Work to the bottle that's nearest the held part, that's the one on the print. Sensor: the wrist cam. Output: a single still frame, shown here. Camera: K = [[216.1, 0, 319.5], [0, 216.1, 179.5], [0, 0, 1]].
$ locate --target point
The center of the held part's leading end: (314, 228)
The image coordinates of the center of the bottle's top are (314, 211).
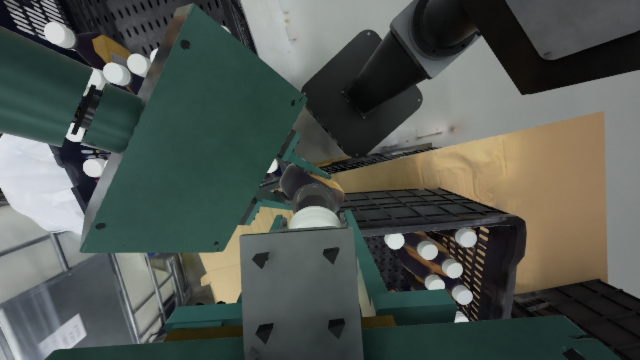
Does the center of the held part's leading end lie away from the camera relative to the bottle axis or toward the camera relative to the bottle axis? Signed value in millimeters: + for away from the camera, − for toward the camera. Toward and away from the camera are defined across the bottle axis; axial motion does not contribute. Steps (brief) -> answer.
Leading end at (314, 228), bottle at (314, 211)
Gap along the axis ≈ 24.0 mm
Pushed straight on, it lands at (314, 217)
Its miss has a component of 6.4 px away from the camera
Scale that way ≈ 1.18 px/mm
Offset = 6.4 / 1.18 = 5.4 mm
Final answer: 5.4
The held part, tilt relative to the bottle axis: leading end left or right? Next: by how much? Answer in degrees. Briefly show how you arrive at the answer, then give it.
Leading end at (314, 228)
10 mm back along its center line: (315, 237)
If it were straight, that would be at (315, 234)
The difference has a component of 0.2 px left
At about 1.51 px/mm, that's 0.2 / 1.51 = 0.1 mm
Its back end leans asin(0.1 / 10) = 1° that way, so its leading end points right
Final answer: 1 degree right
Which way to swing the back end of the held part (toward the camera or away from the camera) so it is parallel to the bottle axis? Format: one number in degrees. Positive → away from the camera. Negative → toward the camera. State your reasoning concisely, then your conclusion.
If it were straight, the held part would be seen about 22° from end-on
It's seen about 34° from end-on
Its back end leans 34 - 22 = 12° away from the camera, so its leading end points toward the camera
Final answer: -12
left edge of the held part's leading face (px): (288, 230)
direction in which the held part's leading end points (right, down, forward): [-0.03, -0.36, 0.93]
